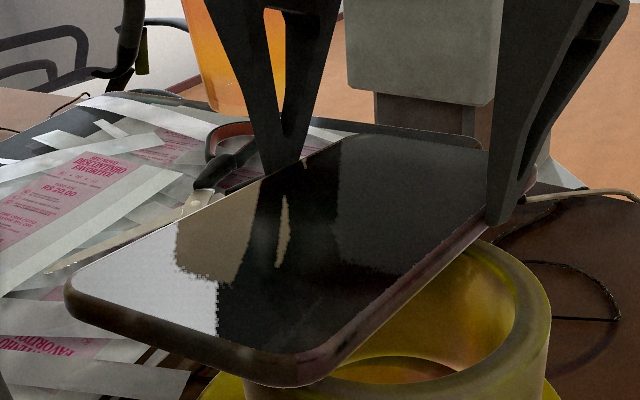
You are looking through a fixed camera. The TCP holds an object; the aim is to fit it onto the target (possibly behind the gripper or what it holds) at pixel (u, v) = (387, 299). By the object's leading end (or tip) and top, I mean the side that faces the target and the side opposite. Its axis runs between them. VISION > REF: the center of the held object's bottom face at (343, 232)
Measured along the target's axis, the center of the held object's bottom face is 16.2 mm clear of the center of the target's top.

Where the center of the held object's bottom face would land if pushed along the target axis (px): (346, 276)
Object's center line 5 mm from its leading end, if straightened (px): (342, 218)

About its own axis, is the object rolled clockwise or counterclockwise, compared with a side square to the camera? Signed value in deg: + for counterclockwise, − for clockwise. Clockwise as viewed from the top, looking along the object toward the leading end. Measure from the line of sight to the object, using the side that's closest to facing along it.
-30

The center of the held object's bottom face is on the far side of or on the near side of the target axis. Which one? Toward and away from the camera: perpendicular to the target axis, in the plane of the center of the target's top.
Far side

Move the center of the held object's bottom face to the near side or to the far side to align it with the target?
Near side

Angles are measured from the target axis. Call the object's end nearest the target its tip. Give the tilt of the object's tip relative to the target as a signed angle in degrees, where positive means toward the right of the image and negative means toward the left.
-4°

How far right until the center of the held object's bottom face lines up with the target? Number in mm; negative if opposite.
12.3

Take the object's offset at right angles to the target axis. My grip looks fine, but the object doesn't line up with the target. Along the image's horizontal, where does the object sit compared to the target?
To the left of it.

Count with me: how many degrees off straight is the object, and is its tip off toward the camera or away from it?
6 degrees, toward the camera.
